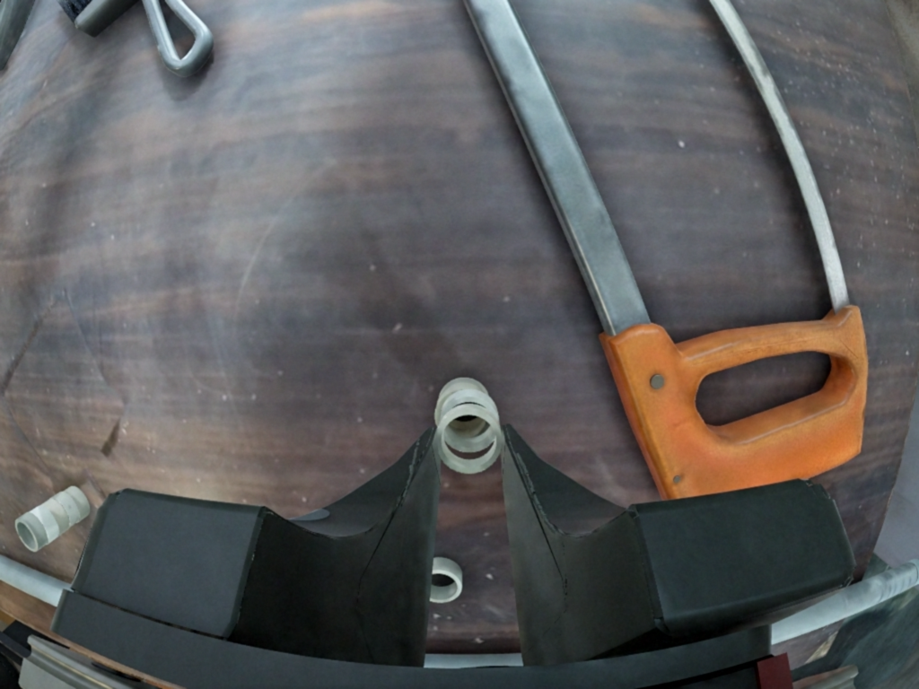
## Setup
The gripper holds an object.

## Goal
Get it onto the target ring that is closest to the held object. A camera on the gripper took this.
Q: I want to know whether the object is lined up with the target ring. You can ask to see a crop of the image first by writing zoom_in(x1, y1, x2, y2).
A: zoom_in(400, 370, 530, 500)
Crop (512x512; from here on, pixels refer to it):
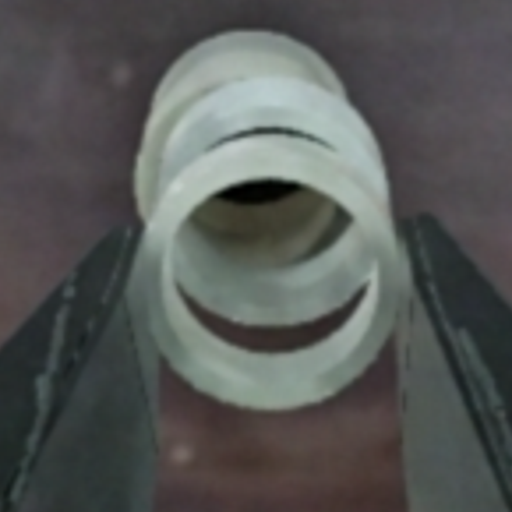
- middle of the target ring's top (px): (271, 218)
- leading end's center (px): (272, 257)
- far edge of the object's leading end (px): (271, 377)
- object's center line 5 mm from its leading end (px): (270, 270)
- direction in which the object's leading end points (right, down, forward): [0.04, -0.02, 1.00]
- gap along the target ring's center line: 8 mm
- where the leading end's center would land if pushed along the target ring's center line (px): (272, 223)
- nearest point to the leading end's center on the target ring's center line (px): (271, 251)

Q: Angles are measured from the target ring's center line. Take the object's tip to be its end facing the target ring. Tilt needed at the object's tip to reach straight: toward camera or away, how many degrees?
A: Toward, 9°

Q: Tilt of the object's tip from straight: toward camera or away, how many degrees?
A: Away, 9°

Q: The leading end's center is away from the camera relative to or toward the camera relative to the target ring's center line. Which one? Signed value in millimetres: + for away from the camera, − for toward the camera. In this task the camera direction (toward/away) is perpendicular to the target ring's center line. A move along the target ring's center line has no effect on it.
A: +1
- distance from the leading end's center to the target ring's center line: 1 mm
